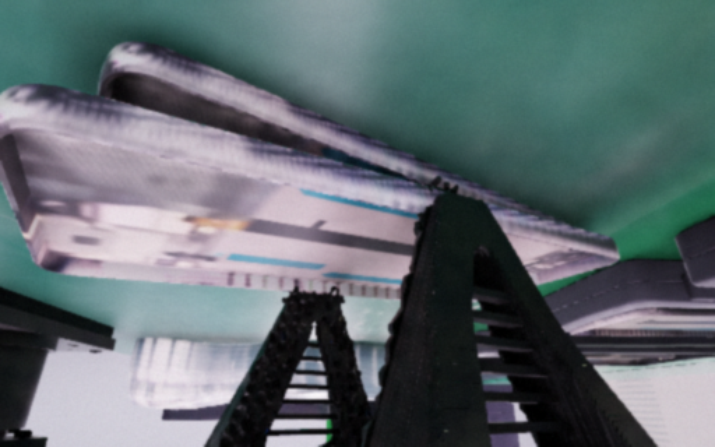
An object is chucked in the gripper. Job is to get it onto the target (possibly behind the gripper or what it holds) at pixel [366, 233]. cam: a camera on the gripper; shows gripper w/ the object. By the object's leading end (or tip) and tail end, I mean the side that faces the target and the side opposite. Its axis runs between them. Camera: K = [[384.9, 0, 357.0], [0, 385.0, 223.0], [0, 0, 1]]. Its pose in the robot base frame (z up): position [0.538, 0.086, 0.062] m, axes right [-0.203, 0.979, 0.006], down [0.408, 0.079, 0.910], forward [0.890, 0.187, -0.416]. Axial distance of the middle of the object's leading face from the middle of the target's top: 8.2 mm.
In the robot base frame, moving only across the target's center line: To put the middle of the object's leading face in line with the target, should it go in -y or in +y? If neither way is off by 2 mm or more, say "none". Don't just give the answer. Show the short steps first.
Move right ≈ 0.6 mm, along [-0.23, 0.97, 0.00]
Move away from the camera ≈ 13.0 mm, along [0.97, 0.23, 0.00]
y: 0.6 × 0.97 + 13.0 × 0.23 = 3.6 mm
Answer: +y
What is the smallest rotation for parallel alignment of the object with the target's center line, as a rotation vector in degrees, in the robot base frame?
[3, -1, 0]
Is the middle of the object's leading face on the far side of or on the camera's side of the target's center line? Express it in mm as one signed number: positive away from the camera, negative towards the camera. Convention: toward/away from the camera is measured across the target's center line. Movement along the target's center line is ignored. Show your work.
Leading end at (364, 241), target at (366, 233)
Gap along the axis ≈ 8.2 mm
Pushed straight on, it lands at (364, 218)
Its miss has a component of 15.7 px towards the camera
Scale that way ≈ 1.2 px/mm
Offset = 15.7 / 1.2 = 13.1 mm
Answer: -13.1
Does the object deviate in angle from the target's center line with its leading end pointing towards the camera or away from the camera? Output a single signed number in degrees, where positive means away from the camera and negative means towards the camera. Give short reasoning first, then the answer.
Leading end at (364, 241)
10 mm back along its center line: (366, 272)
If it were straight, that would be at (365, 272)
The difference has a component of 0.2 px away from the camera
At about 0.98 px/mm, that's 0.2 / 0.98 = 0.2 mm
Its tail end leans asin(0.2 / 10) = 1° that way, so its leading end points towards the camera
Answer: -1
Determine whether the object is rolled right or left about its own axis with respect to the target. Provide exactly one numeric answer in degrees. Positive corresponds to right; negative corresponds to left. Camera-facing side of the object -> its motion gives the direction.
-3
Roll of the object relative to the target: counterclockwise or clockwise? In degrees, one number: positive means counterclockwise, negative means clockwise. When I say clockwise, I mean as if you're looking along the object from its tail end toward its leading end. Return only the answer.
3
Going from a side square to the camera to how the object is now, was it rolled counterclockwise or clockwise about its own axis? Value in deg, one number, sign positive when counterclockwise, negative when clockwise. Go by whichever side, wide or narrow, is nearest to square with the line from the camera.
-34
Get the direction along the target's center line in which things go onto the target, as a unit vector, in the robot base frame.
[0.00, 0.00, -1.00]
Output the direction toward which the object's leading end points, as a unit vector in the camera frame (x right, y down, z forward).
[-0.06, -0.92, 0.39]
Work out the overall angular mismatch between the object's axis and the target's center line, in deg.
3
